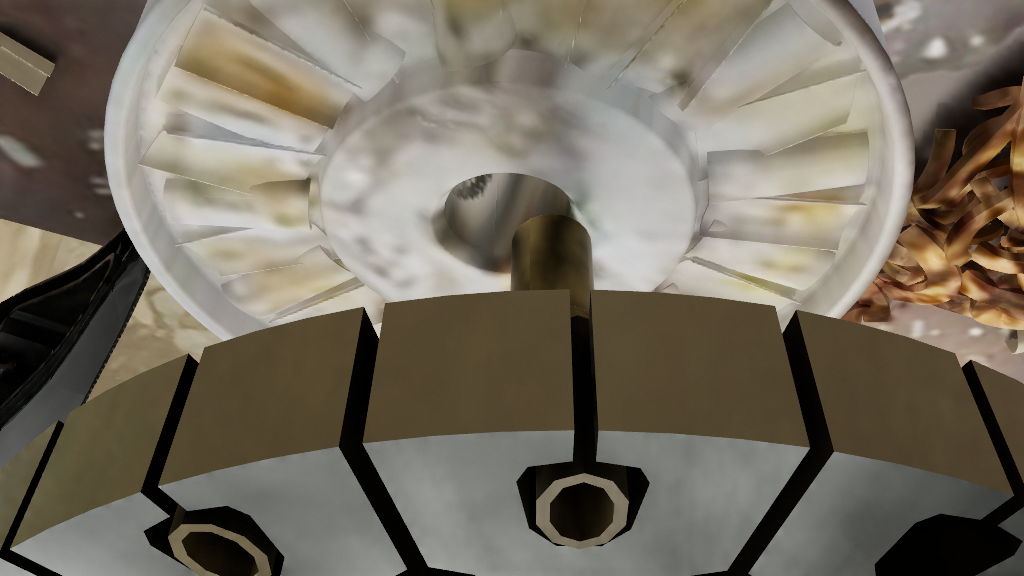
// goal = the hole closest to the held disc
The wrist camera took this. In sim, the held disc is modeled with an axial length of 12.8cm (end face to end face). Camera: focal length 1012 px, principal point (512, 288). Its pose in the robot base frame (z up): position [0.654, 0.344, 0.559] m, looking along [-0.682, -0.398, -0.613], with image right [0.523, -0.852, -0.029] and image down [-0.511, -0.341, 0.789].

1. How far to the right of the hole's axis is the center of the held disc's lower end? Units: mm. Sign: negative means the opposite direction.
8

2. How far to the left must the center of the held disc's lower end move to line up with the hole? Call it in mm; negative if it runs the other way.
8

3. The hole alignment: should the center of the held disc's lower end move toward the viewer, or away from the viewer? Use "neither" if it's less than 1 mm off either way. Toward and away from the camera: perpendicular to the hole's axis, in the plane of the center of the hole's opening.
away

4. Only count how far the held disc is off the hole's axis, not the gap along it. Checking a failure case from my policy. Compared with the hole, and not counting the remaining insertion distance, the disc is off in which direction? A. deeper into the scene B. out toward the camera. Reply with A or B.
B

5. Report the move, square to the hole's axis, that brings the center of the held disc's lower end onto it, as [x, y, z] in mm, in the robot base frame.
[-6.7, 4.7, 0.0]

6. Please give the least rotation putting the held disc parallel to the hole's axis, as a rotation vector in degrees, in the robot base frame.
[4, -8, 0]

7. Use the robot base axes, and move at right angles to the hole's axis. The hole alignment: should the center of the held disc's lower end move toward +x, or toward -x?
-x

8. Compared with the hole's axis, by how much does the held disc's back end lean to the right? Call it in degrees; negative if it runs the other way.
0.5

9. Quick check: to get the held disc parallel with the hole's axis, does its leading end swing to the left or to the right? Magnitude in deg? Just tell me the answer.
0.5° right

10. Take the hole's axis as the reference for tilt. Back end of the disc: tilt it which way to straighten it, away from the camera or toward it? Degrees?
Away from the camera, 9.2°

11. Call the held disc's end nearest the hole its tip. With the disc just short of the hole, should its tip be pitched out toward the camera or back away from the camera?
Out toward the camera
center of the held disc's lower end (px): (551, 244)
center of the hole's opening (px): (507, 226)
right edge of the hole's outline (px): (581, 228)
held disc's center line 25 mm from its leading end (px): (553, 354)
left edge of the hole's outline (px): (433, 224)
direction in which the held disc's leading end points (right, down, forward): [0.02, -0.68, 0.73]
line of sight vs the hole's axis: 48.7°
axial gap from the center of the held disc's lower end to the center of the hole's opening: 7 mm
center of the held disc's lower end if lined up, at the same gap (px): (506, 255)
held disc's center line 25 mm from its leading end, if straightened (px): (550, 371)
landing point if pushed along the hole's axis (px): (551, 214)
